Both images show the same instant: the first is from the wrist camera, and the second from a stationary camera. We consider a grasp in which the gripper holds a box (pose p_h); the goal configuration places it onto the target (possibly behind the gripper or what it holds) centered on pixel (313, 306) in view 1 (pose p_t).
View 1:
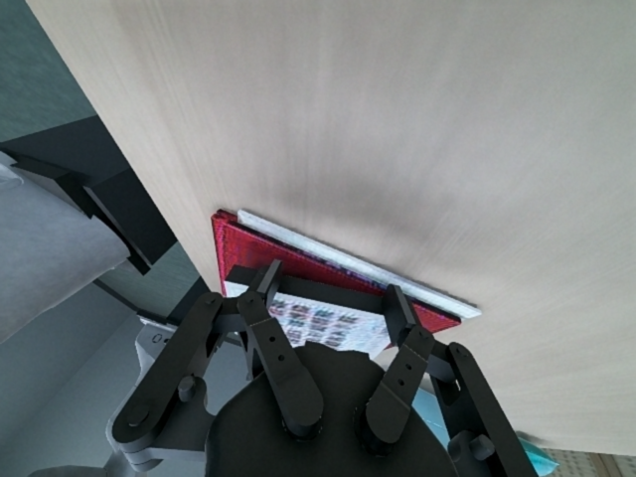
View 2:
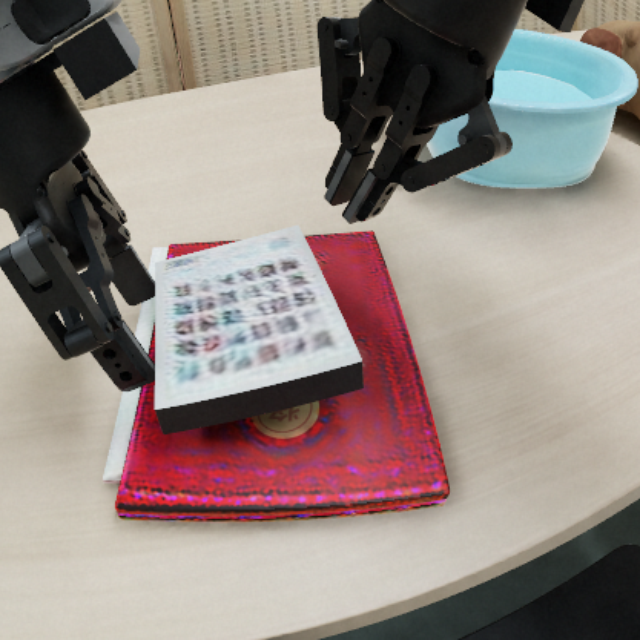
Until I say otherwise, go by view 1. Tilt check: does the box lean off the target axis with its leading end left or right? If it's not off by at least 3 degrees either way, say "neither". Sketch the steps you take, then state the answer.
Leading end at (311, 312)
10 mm back along its center line: (310, 322)
If it were straight, that would be at (308, 322)
The difference has a component of 1.3 px right
At about 1.07 px/mm, that's 1.3 / 1.07 = 1.2 mm
Its back end leans asin(1.2 / 10) = 7° that way, so its leading end points left
Answer: left

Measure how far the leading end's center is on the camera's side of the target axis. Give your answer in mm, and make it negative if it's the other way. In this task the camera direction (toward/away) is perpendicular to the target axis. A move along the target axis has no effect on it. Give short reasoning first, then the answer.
View 1: leading end at (311, 312), target at (313, 306)
View 2: leading end at (247, 326), target at (279, 340)
Let g be the gap along the axis, d the offset away from view 1's camera, and s the offset to the right in view 1
s ≈ 0.5 mm
In view 1 it looks 6.2 mm out along the axis: 0.91 g + 0.41 d = 6.2
In view 2 it looks -18.0 mm across the axis (right is positive): 0.98 d - 0.19 s = -18.0
Solving: g = 15.0 mm, d = -18.3 mm
Answer: 18.3

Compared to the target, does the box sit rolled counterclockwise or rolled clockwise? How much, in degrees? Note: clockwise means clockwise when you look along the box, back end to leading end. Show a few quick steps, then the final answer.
Across its leading end, its midline runs from (238, 296) to (384, 328)
Matched to the target, that would run from (237, 290) to (379, 332)
So it's rolled about 9° counterclockwise
Answer: 9 degrees counterclockwise

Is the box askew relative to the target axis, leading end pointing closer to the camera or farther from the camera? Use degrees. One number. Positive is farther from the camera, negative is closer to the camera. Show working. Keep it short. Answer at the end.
If it were straight, the box would be seen about 68° from end-on
It's seen about 62° from end-on
Its back end leans 68 - 62 = 6° closer to the camera, so its leading end points farther from the camera
Answer: 6
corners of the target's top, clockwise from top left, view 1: (209, 216), (463, 324), (371, 356), (221, 294)
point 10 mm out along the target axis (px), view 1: (310, 314)
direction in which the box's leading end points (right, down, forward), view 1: [0.13, -0.65, 0.75]
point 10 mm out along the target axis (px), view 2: (279, 327)
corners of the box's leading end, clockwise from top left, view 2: (161, 283), (301, 247), (370, 386), (163, 436)
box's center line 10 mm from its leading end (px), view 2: (244, 311)
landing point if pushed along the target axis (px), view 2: (248, 345)
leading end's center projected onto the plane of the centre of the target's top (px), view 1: (316, 298)
